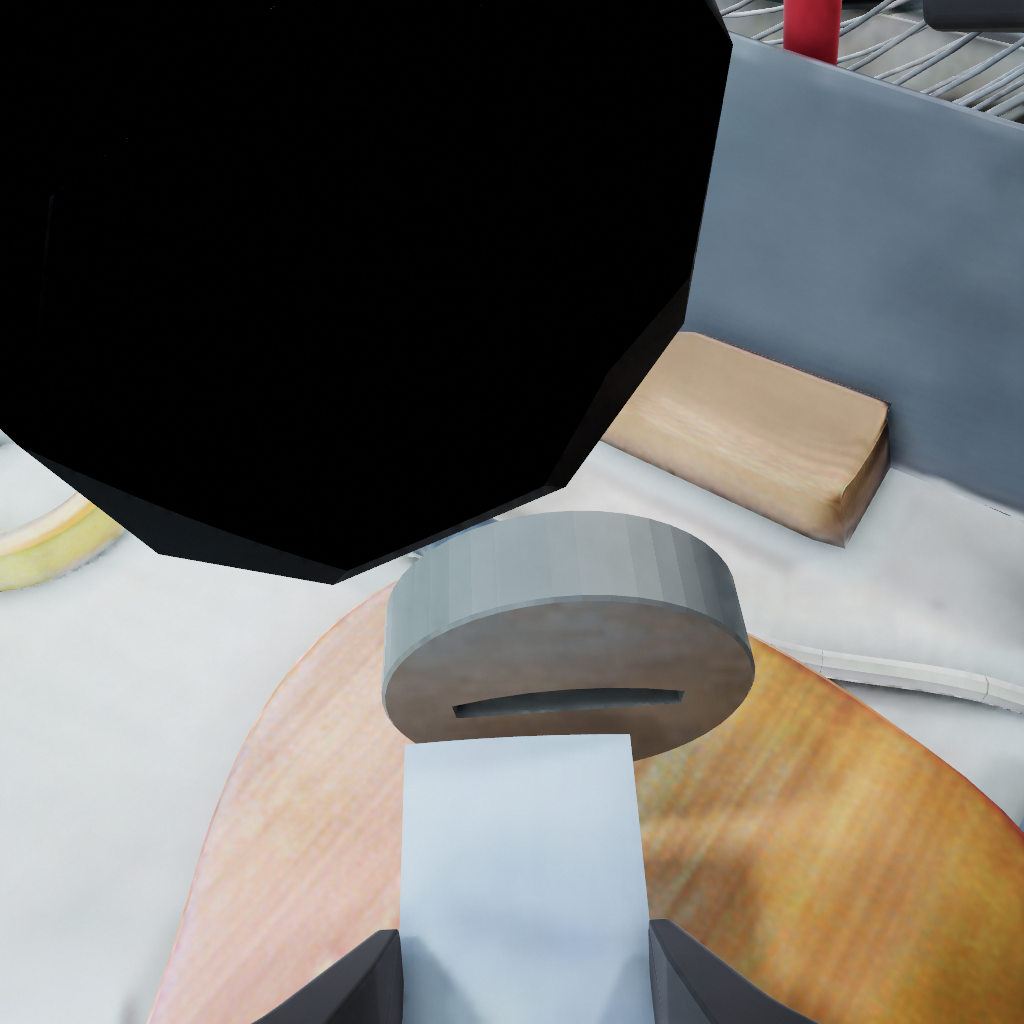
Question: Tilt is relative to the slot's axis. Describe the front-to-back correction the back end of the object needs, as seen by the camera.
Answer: Leaning toward the camera
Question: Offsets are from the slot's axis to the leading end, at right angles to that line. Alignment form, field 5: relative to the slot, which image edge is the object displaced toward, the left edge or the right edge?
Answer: Left edge
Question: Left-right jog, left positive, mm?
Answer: -9 mm
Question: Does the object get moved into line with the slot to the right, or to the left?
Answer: right
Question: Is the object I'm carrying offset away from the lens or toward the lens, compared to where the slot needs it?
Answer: It's offset toward the lens.
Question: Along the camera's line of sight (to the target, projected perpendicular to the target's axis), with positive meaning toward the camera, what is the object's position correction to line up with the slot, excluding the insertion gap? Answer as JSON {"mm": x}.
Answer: {"mm": -7}
